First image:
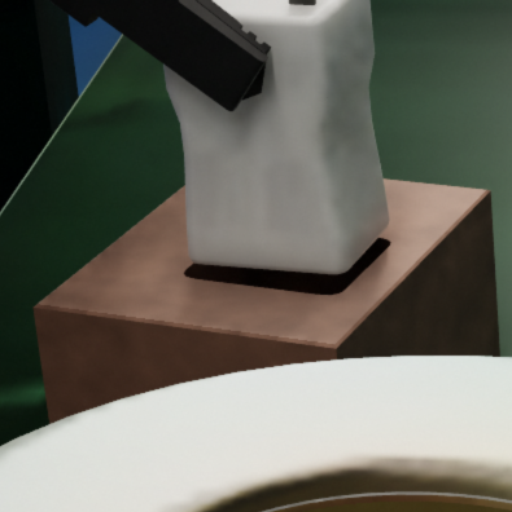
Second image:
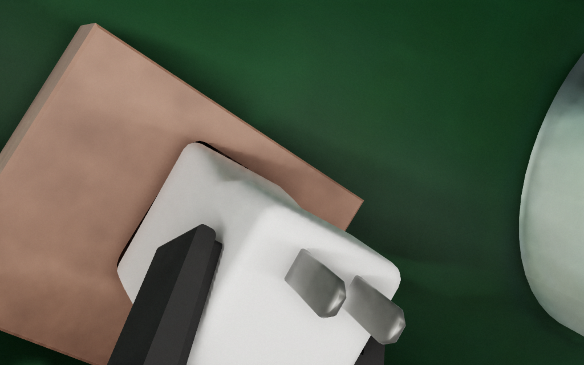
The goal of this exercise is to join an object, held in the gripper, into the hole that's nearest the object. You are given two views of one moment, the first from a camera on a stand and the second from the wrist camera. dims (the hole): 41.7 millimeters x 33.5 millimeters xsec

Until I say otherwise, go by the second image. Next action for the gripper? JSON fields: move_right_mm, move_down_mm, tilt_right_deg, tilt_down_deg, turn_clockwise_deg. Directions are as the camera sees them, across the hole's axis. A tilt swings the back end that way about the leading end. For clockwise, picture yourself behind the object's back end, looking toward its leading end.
{"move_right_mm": 1.3, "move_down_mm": 1.1, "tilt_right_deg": 1, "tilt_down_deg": -1, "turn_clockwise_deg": 3}

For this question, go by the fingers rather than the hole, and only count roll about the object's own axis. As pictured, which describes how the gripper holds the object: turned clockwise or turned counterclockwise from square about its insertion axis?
It's held turned counterclockwise from square.

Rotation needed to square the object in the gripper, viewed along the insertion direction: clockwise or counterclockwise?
Clockwise

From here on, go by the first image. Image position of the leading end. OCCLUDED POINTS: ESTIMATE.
(290, 244)

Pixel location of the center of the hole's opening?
(287, 257)

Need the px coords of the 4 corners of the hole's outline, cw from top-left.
(177, 276), (241, 221), (396, 239), (337, 297)

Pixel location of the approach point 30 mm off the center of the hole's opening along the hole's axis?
(276, 141)

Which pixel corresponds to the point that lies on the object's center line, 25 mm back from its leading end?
(280, 147)

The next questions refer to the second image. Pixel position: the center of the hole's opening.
(204, 230)

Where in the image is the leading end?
(202, 229)

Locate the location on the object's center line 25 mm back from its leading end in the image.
(228, 262)

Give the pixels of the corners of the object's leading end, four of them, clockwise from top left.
(188, 137), (285, 189), (215, 313), (112, 272)

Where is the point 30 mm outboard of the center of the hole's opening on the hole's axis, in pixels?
(238, 268)

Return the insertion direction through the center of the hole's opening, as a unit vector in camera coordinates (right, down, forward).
[-0.39, -0.22, 0.89]

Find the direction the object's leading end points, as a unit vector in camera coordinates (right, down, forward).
[-0.38, -0.24, 0.90]

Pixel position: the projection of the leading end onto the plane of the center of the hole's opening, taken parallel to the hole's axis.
(200, 226)

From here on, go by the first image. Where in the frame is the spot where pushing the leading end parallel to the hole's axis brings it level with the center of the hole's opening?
(291, 255)

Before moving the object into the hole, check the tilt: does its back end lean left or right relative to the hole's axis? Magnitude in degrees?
1 degree left
